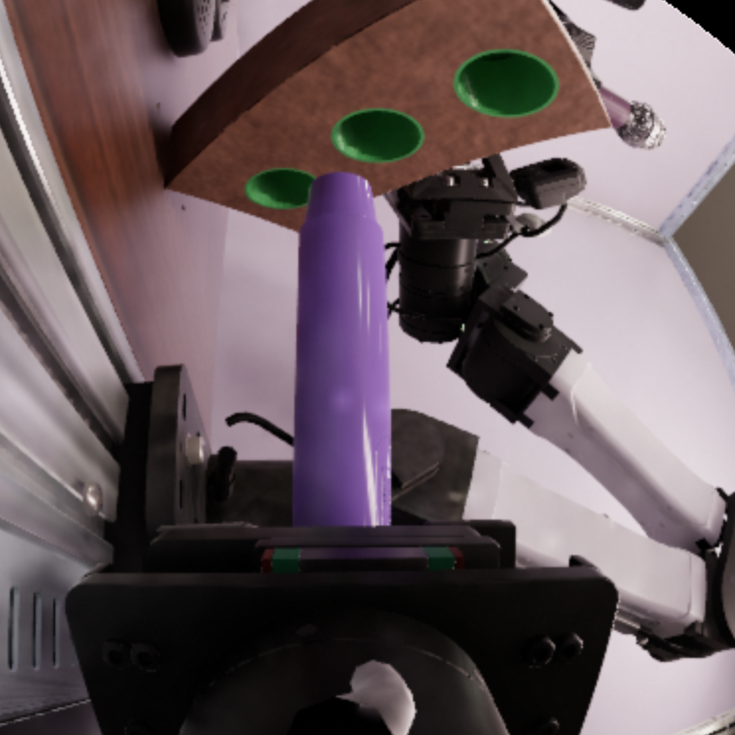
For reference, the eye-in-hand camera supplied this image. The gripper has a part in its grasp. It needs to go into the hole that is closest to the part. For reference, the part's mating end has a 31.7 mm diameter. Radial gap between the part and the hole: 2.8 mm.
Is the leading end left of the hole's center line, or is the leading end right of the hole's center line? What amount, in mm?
left, 17 mm
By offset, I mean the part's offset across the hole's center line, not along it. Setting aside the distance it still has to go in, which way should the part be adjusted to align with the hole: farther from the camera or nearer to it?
Farther
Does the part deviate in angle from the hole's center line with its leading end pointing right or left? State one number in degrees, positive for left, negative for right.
-1
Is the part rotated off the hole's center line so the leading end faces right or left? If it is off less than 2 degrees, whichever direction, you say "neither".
neither
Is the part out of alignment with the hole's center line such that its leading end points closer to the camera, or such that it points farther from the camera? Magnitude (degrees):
farther, 1 degree
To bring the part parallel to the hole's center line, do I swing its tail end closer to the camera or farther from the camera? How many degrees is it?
farther, 1 degree
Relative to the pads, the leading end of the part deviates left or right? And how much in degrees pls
right, 2 degrees
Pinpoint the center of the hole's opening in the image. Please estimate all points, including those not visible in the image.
(377, 137)
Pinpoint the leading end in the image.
(340, 188)
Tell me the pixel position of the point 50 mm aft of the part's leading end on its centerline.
(342, 295)
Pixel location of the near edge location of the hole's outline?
(377, 110)
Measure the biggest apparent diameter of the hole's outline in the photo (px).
86 px
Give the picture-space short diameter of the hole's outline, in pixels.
50 px
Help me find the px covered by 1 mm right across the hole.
2.3
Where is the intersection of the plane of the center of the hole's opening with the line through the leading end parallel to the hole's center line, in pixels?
(336, 124)
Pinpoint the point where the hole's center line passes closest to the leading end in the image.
(384, 200)
